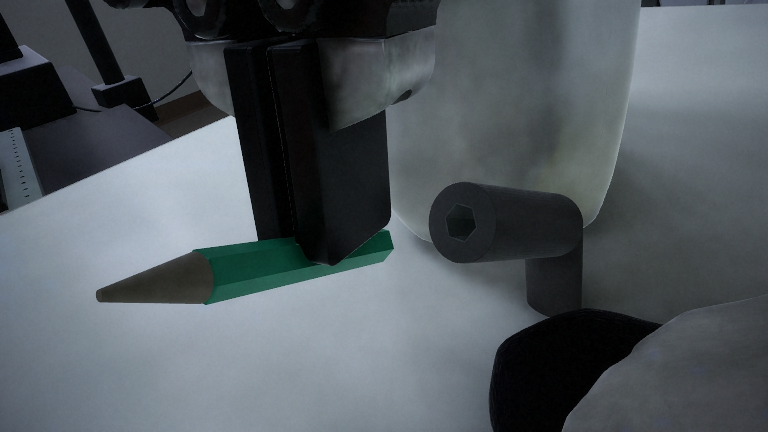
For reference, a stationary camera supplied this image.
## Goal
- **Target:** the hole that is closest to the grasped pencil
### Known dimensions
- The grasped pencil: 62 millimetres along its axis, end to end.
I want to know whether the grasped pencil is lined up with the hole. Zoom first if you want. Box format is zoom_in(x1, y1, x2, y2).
zoom_in(290, 150, 470, 330)
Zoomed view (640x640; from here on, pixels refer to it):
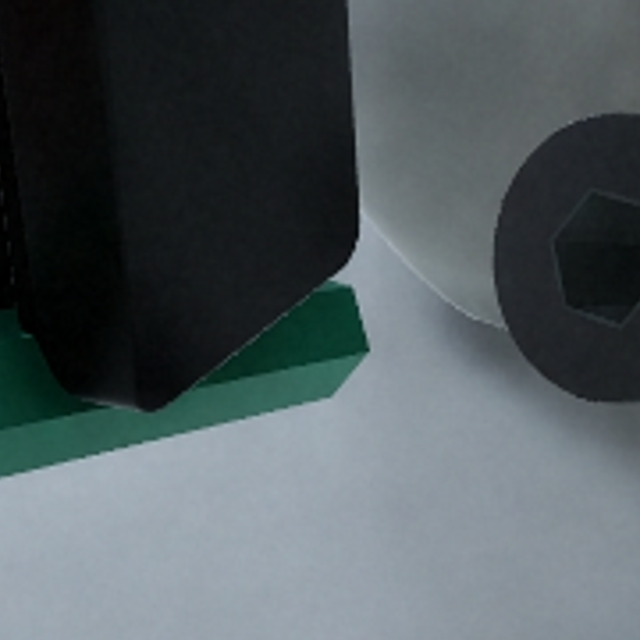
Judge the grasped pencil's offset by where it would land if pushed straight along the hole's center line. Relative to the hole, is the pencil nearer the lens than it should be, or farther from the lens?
Farther
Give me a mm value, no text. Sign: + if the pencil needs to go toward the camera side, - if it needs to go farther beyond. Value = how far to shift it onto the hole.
9.4
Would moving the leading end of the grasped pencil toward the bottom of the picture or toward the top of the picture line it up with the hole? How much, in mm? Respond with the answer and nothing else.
4.9 mm up
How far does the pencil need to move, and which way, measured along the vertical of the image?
4.9 mm toward the top
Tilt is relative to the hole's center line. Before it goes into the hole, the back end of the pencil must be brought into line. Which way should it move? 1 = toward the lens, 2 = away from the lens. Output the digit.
2
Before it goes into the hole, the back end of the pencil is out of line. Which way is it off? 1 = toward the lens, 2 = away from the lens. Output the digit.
1
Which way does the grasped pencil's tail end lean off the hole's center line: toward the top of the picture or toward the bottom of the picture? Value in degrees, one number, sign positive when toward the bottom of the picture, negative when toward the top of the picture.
5.0
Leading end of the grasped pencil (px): [319, 332]
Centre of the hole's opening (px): [606, 257]
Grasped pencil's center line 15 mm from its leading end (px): [171, 359]
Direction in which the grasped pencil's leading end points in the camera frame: [0.55, -0.06, 0.83]
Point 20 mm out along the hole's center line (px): [411, 252]
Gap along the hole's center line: 18.1 mm
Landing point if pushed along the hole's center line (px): [495, 328]
